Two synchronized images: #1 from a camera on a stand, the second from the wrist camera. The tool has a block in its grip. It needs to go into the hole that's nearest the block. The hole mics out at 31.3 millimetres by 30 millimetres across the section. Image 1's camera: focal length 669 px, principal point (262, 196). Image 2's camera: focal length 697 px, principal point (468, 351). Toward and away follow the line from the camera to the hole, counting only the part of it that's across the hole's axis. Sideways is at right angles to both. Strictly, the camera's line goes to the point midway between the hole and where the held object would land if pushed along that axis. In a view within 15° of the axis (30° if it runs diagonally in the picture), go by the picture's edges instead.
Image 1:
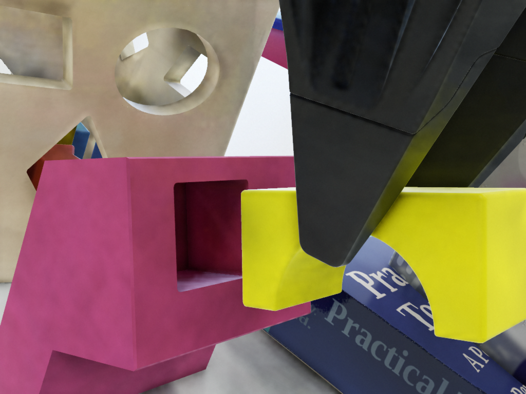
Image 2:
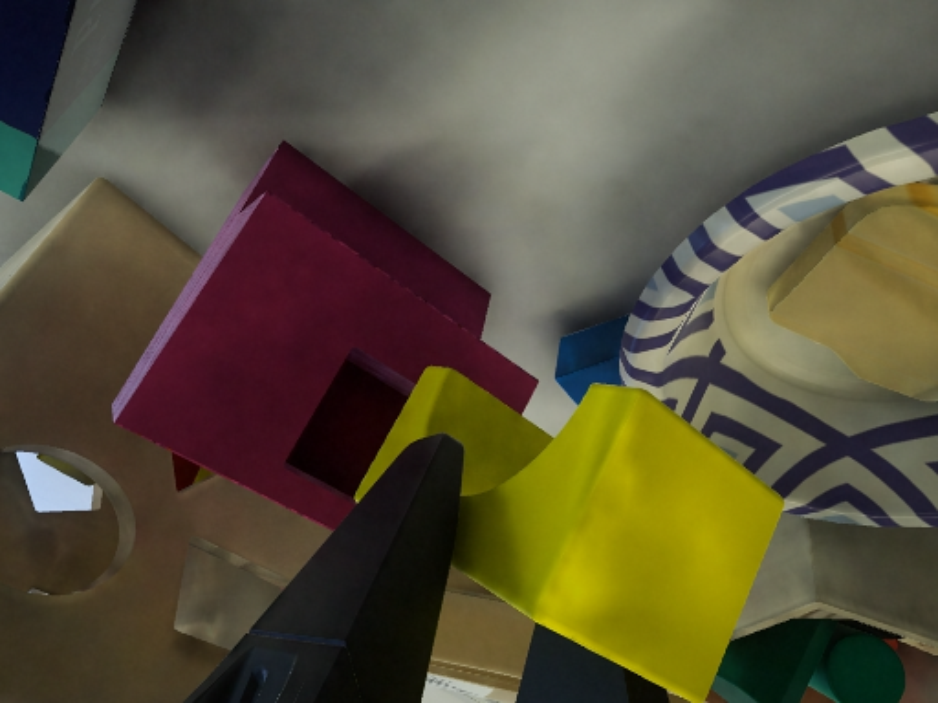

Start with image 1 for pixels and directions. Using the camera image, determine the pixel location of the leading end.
(277, 242)
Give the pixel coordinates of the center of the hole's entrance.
(214, 232)
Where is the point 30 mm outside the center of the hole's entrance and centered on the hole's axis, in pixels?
(298, 237)
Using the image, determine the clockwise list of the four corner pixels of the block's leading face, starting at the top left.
(238, 189), (310, 186), (311, 288), (240, 306)
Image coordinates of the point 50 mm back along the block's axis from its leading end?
(464, 257)
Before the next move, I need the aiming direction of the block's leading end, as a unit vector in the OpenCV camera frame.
[-0.77, -0.02, 0.63]
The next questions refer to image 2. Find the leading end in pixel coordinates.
(449, 465)
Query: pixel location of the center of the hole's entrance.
(377, 438)
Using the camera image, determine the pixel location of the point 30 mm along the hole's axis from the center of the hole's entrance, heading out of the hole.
(433, 461)
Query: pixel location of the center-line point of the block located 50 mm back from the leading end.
(622, 531)
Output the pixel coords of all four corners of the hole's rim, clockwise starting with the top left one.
(353, 345), (461, 413), (399, 528), (281, 466)
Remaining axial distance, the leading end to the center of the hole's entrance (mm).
27 mm
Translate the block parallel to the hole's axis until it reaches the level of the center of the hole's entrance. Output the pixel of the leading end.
(397, 445)
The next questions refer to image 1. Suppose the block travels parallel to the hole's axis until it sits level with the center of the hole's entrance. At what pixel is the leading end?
(202, 237)
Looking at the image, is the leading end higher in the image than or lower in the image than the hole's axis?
Lower
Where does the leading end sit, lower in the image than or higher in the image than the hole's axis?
Lower
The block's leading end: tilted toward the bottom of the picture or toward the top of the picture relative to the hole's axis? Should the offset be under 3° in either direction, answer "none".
none
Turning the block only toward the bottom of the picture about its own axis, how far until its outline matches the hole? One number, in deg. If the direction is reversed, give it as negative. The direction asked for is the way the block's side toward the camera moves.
1
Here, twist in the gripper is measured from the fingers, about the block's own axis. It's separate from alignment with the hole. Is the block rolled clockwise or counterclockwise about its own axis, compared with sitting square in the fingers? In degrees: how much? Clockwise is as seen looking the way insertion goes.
0°
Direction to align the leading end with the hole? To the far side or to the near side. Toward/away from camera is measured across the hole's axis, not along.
Far side
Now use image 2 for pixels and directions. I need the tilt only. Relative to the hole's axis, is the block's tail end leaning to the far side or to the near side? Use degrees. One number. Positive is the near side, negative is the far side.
0
